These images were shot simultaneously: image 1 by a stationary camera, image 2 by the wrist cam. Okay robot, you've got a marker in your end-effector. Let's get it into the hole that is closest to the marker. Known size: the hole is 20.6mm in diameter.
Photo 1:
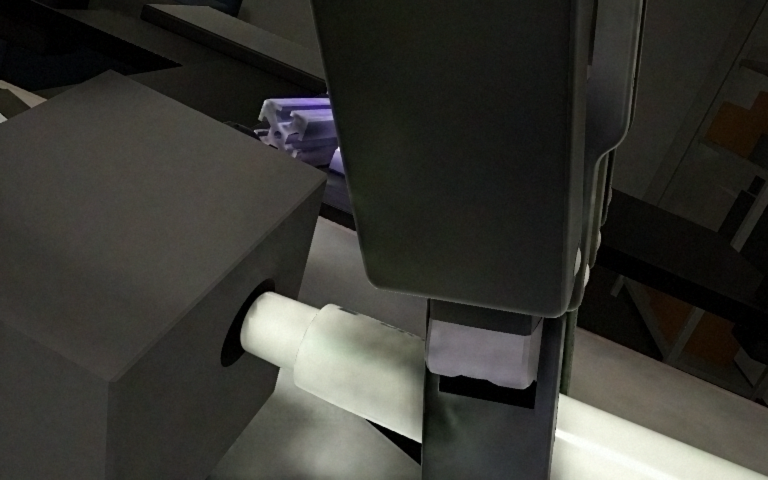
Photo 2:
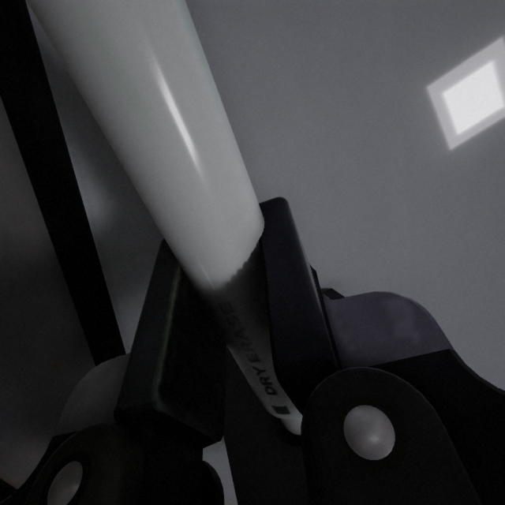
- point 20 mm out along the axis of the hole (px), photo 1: (332, 367)
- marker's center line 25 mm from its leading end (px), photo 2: (278, 362)

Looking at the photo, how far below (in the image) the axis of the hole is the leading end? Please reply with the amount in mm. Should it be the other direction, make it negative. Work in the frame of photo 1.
-1.2

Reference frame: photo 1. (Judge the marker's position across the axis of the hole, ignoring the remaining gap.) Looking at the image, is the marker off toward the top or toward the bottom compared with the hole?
It's off toward the top of the image.
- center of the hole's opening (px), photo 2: (302, 411)

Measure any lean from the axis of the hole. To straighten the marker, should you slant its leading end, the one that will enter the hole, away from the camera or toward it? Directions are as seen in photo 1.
toward
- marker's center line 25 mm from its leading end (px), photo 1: (363, 365)

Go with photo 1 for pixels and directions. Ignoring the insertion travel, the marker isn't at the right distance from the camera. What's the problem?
It's too close to the camera.

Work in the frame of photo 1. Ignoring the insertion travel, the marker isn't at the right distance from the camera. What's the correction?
Move it farther from the camera.
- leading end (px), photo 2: (302, 413)
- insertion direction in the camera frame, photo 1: [-0.88, -0.43, 0.18]
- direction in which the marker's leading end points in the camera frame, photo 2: [0.34, 0.81, 0.47]
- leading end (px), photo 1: (255, 319)
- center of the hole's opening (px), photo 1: (248, 322)
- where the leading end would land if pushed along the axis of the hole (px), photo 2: (303, 415)
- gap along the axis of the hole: 1.3 mm

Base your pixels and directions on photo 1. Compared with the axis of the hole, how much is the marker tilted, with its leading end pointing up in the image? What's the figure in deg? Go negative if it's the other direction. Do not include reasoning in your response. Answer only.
-5

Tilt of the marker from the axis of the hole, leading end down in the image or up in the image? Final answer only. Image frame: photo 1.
down
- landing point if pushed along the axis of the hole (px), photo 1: (250, 316)
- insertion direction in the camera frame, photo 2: [0.40, 0.85, 0.34]
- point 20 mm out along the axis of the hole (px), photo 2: (278, 366)

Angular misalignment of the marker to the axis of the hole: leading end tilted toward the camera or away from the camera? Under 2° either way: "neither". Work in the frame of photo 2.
away
